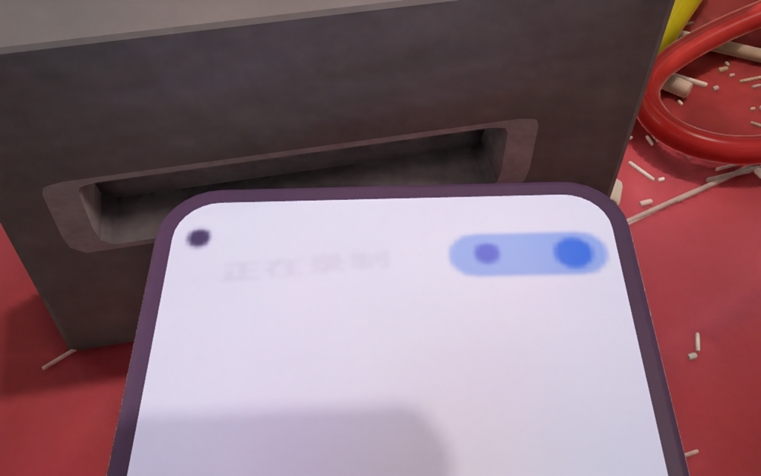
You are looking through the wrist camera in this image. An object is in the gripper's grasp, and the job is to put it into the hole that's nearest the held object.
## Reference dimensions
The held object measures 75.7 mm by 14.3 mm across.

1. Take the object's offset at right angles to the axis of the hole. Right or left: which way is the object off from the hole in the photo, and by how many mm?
Right, 14.6 mm
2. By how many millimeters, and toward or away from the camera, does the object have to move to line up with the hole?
6.1 mm away from the camera.
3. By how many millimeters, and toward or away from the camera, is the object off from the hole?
6.1 mm toward the camera.
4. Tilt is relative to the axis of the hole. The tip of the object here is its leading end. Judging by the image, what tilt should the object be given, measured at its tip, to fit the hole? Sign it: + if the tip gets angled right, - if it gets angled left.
-11°
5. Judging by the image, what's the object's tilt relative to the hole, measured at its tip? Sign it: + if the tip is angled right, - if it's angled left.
11°
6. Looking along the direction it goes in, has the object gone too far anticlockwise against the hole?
Yes
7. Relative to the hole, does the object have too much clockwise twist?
No.
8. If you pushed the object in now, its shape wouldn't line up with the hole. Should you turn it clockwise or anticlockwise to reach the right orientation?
Turn it clockwise.
